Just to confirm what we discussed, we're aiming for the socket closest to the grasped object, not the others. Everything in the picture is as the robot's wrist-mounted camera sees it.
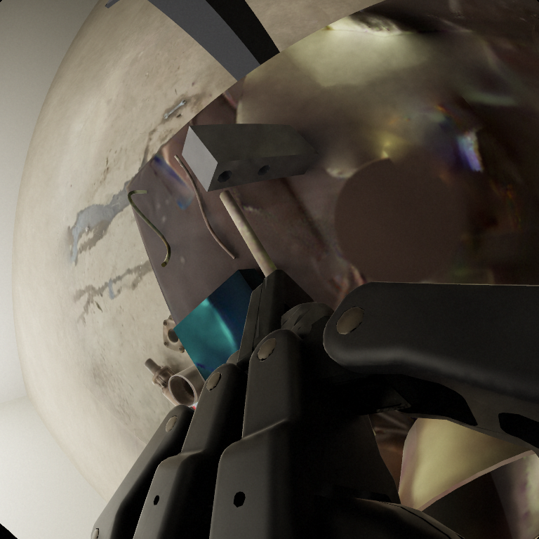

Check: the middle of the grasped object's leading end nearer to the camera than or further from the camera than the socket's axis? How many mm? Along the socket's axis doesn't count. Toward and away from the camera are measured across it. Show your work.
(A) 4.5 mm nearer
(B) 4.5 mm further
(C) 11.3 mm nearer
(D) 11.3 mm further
Leading end at [224, 194], socket at [224, 176]
Gap along the axis ≈ 5.4 mm
Pushed straight in, it lands at [219, 186]
Its miss has a component of 5.2 px further from the camera
Scale that way ≈ 1.15 px/mm
Offset = 5.2 / 1.15 = 4.5 mm
=> B

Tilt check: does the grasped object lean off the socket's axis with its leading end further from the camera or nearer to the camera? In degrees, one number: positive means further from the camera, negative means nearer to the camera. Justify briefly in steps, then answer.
If it were straight, the grasped object would be seen about 59° from end-on
It's seen about 49° from end-on
Its back end leans 59 - 49 = 10° nearer to the camera, so its leading end points further from the camera
=> +10

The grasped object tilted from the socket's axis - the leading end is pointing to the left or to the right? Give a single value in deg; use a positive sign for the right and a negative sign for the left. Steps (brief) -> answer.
Leading end at [224, 194]
30 mm back along its center line: [253, 242]
If it were straight, that would be at [259, 243]
The difference has a component of 4.2 px to the left
At about 2.38 px/mm, that's 4.2 / 2.38 = 1.8 mm
Its back end leans asin(1.8 / 30) = 3° that way, so its leading end points to the right
=> +3
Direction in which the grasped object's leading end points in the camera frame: [-0.47, -0.80, 0.38]
